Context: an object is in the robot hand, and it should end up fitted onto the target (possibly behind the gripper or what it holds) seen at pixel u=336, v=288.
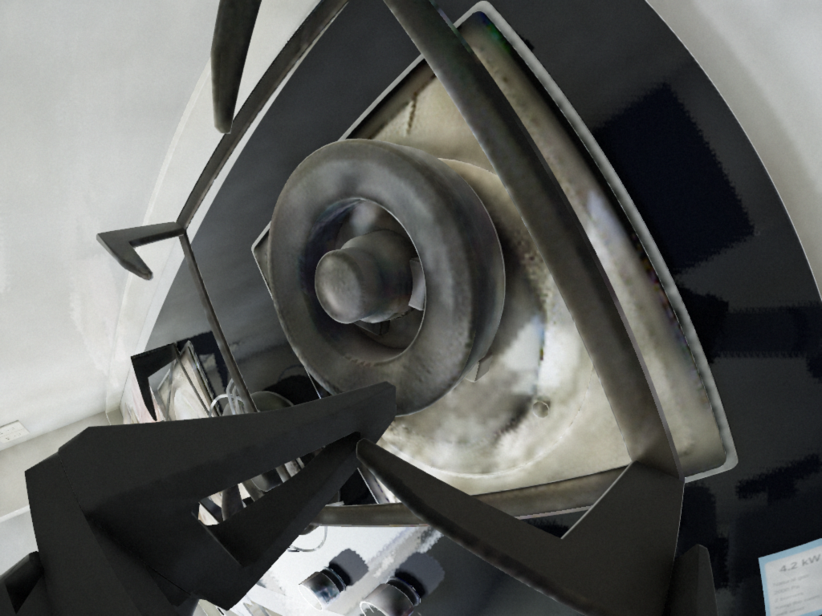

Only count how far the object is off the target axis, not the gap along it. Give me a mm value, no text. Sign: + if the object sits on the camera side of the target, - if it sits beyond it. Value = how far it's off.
-8.4
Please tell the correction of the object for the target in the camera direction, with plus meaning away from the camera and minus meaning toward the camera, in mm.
-8.4 mm
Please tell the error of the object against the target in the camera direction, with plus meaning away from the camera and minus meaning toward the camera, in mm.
+8.4 mm
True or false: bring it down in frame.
False
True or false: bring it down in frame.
False
